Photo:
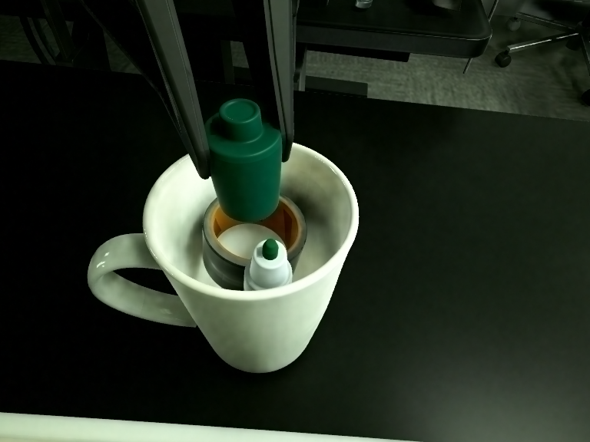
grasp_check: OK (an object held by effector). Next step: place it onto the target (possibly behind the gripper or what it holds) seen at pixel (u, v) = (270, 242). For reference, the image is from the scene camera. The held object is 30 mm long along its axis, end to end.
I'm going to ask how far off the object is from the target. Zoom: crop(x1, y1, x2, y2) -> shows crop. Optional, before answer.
crop(180, 100, 340, 260)
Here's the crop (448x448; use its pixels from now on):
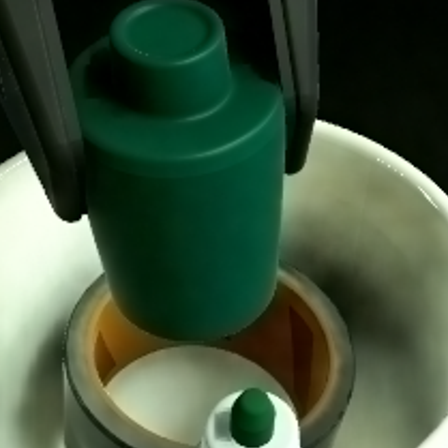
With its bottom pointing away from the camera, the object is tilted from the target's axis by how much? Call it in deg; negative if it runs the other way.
-1
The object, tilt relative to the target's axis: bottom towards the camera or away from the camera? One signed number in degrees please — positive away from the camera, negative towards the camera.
-1
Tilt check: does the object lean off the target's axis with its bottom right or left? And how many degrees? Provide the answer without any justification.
1 degree right
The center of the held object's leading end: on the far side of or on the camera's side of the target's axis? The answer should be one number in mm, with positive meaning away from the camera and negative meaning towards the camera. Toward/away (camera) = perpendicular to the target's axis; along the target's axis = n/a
2.2
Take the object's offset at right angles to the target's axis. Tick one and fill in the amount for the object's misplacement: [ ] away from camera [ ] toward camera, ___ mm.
Away from camera, 2.2 mm
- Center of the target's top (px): [253, 398]
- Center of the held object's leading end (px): [193, 280]
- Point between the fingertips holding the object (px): [195, 165]
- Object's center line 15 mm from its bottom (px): [184, 168]
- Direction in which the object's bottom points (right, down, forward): [-0.03, 0.64, 0.77]
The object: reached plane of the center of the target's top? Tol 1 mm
No
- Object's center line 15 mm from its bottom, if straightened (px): [186, 170]
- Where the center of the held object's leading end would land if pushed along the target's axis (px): [200, 384]
